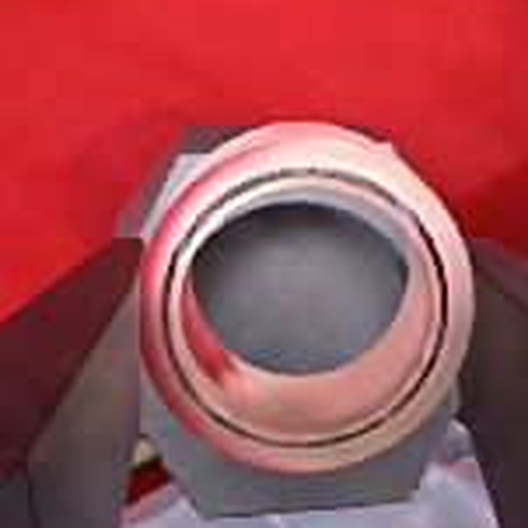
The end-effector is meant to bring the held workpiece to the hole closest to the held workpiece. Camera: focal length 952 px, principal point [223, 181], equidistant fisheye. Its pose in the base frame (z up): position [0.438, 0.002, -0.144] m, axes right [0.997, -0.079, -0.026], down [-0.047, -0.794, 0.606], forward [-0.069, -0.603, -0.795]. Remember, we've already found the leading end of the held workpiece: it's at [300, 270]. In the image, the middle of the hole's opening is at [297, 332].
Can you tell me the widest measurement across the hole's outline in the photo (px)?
262 px
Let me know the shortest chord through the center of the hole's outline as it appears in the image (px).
254 px
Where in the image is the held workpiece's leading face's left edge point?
[151, 268]
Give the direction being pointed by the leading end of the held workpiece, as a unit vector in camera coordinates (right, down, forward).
[0.04, -0.16, 0.99]
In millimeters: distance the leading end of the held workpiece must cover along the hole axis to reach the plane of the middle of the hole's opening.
Unclear from nearly end-on: about 11 to 25 mm. A look from the side would settle it.
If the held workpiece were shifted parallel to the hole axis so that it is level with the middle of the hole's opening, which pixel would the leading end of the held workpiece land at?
[287, 267]
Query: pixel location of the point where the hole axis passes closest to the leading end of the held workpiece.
[312, 345]
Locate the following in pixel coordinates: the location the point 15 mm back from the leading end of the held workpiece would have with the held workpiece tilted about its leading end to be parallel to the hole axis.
[315, 274]
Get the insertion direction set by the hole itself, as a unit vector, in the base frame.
[-0.10, -0.65, -0.75]
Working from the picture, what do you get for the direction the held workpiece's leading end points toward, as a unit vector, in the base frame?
[-0.02, -0.47, -0.88]
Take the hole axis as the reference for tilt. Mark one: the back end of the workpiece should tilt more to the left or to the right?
right
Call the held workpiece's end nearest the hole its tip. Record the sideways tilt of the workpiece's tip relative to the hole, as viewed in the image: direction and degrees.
Right, 4°
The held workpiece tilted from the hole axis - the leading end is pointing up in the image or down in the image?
Up
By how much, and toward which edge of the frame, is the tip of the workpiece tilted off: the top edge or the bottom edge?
13° toward the top edge
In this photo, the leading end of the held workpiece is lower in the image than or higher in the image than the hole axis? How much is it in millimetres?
Higher, 9 mm
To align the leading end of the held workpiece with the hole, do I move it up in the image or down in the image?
Down
